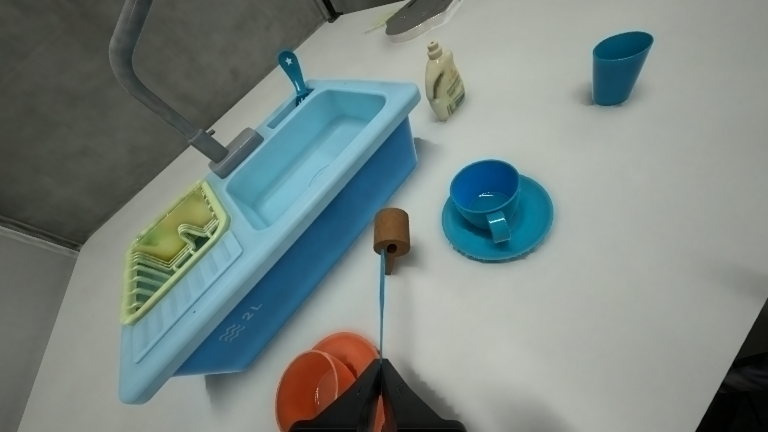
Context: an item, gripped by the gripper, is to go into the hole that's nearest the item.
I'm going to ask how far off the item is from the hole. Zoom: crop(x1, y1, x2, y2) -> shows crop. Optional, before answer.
crop(330, 210, 430, 310)
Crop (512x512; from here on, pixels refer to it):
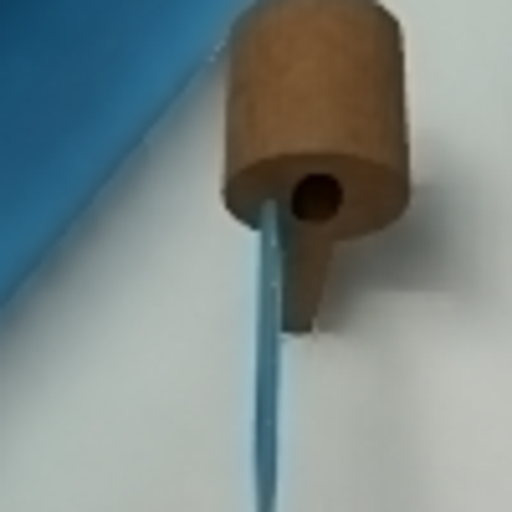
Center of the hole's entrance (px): (316,199)
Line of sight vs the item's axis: 61°
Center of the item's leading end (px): (270,203)
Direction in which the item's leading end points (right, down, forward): [0.02, -0.81, 0.59]
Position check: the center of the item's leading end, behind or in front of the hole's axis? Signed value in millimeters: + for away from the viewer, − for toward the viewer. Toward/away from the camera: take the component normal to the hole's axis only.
-1.5
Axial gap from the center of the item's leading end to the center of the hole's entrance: 1.6 mm
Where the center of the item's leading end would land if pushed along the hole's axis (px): (271,194)
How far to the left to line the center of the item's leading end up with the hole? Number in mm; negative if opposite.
-7.8
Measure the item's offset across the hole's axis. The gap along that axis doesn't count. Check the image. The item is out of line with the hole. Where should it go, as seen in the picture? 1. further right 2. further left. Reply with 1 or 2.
1
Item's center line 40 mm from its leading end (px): (266,436)
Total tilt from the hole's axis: 0°
